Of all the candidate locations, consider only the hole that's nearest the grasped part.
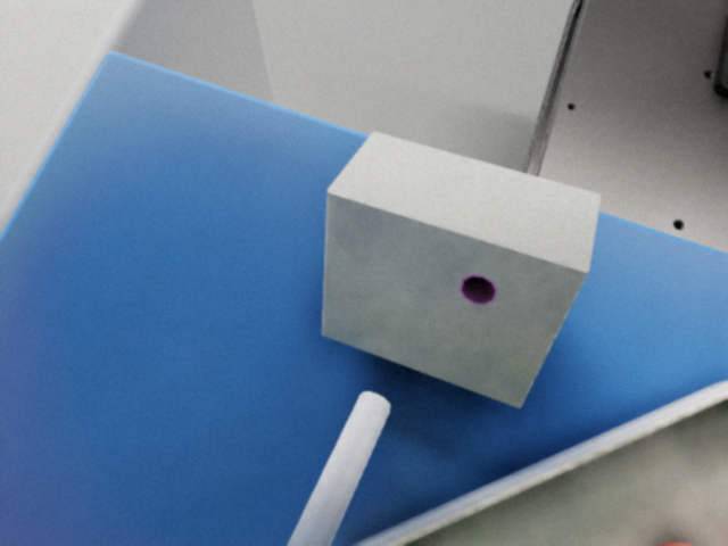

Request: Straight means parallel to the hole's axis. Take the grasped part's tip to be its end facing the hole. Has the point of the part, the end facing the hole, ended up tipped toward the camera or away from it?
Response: Toward the camera
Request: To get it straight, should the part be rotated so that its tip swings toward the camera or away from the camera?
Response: Away from the camera
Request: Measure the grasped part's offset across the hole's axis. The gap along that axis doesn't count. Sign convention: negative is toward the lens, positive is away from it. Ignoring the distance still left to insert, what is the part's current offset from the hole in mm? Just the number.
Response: -6.5
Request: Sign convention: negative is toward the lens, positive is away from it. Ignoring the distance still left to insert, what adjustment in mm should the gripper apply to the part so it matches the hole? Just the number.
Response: 6.5
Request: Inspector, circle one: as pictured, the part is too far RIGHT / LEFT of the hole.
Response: Left
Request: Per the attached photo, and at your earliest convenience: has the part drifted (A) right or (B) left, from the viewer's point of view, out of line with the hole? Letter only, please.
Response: B
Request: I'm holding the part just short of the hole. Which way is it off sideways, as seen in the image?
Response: Left.
